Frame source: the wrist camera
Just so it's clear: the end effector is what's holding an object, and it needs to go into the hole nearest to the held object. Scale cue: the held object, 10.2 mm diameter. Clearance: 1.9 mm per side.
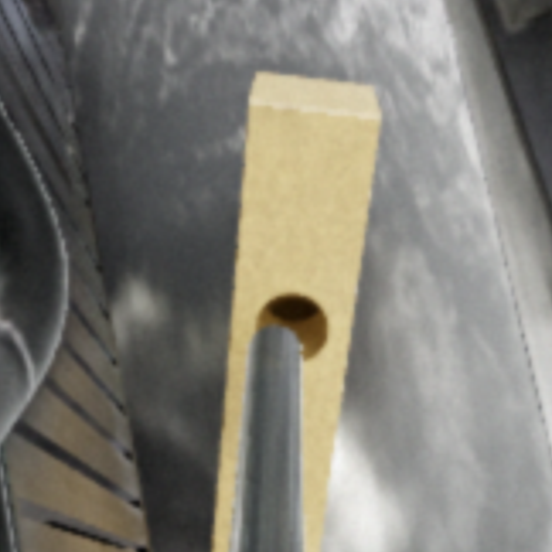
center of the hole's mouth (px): (291, 329)
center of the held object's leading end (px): (274, 350)
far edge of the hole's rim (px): (289, 363)
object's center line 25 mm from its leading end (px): (272, 405)
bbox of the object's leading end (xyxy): [247, 325, 301, 375]
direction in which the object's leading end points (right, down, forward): [-0.01, -0.53, 0.85]
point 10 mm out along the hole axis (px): (291, 348)
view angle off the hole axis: 20 degrees
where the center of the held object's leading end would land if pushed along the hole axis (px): (275, 345)

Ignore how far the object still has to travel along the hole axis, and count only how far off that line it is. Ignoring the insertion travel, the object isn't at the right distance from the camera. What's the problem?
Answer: It's too far from the camera.

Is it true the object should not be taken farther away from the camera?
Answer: Yes
